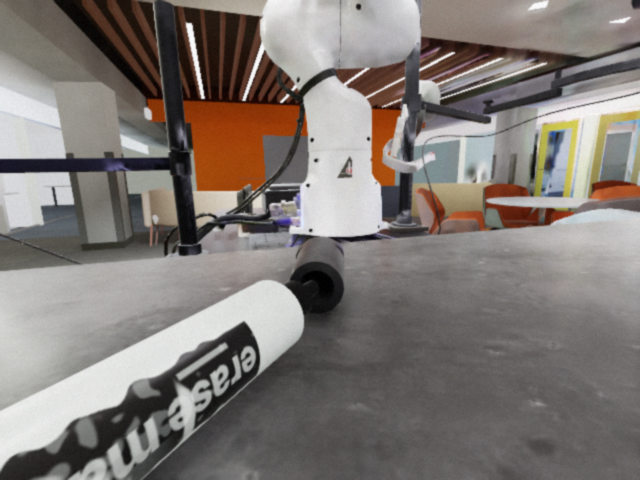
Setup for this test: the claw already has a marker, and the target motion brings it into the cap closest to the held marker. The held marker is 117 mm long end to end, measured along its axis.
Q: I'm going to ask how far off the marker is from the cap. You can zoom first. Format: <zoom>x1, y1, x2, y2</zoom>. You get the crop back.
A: <zoom>250, 230, 400, 380</zoom>
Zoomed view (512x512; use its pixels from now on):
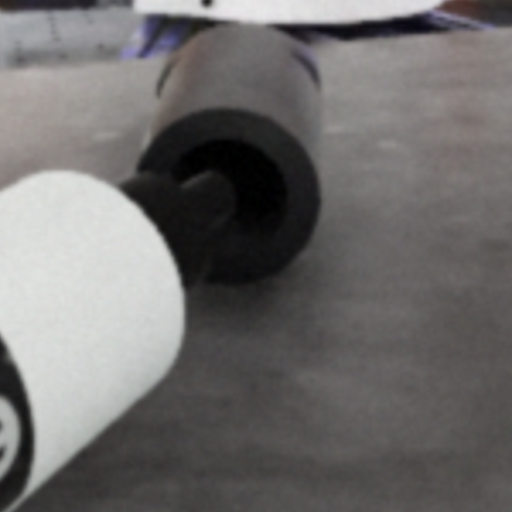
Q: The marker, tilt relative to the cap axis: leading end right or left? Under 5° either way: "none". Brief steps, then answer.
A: Leading end at (226, 187)
20 mm back along its center line: (87, 281)
If it were straight, that would be at (208, 294)
The difference has a component of 122.7 px left
At about 15.15 px/mm, that's 122.7 / 15.15 = 8.1 mm
Its back end leans asin(8.1 / 20) = 24° that way, so its leading end points right
Final answer: Right
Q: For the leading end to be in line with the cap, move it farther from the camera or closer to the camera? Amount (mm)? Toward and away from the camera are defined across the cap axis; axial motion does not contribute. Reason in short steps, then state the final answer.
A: Leading end at (226, 187), cap at (226, 198)
Gap along the axis ≈ 2.8 mm
Pushed straight in, it lands at (228, 175)
Its miss has a component of 22.5 px closer to the camera
Scale that way ≈ 11.06 px/mm
Offset = 22.5 / 11.06 = 2.0 mm
Final answer: 2.0 mm farther
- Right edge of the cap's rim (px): (287, 208)
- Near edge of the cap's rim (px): (236, 139)
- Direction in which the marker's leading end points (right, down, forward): [0.46, -0.20, 0.87]
